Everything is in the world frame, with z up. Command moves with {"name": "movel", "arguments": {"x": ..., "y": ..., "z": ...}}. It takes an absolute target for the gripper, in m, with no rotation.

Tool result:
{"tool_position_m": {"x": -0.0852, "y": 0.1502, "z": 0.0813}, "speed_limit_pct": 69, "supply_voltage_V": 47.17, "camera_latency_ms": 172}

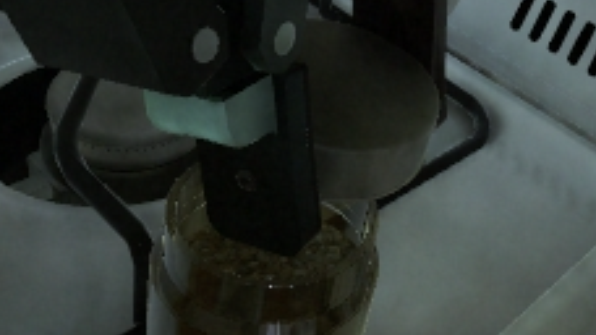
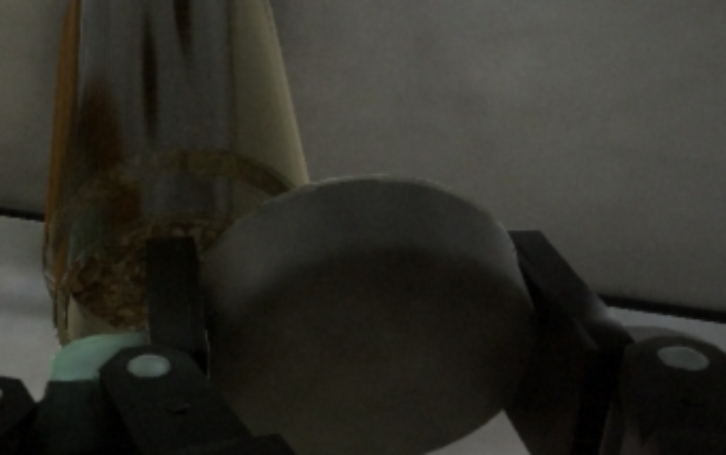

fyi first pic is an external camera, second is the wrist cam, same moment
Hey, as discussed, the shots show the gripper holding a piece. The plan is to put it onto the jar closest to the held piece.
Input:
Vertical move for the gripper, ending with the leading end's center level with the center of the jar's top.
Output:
{"name": "movel", "arguments": {"x": -0.0852, "y": 0.1502, "z": 0.0784}}
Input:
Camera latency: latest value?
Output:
172 ms
